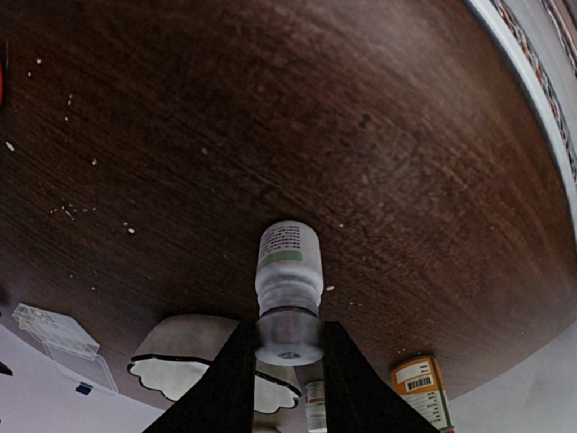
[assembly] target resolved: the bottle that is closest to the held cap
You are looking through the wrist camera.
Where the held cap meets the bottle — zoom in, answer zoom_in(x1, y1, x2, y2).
zoom_in(220, 270, 330, 380)
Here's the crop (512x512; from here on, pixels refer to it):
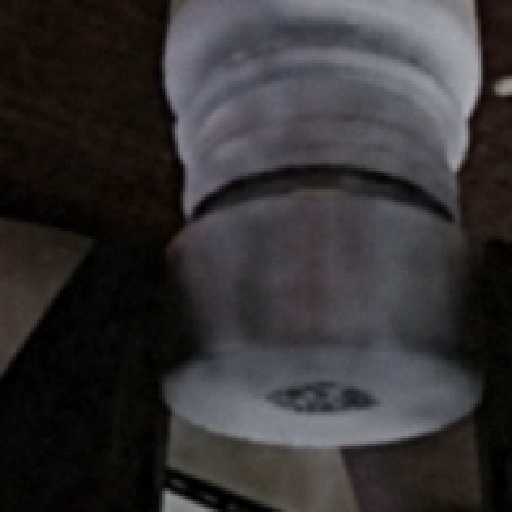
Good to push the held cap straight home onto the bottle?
No. Swing the held cap's tail end 5° toward the camera, pivoting on its leading end. Then guide it straight on.
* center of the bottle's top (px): x=320, y=248
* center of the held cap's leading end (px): x=322, y=266
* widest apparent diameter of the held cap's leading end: 316 px
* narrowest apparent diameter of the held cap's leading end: 135 px
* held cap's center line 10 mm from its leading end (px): x=322, y=379
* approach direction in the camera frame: [0.01, -0.59, 0.81]
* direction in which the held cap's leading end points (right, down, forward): [0.00, -0.65, 0.76]
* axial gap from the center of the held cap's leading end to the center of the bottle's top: 2 mm
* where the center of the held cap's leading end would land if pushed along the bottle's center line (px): x=322, y=245
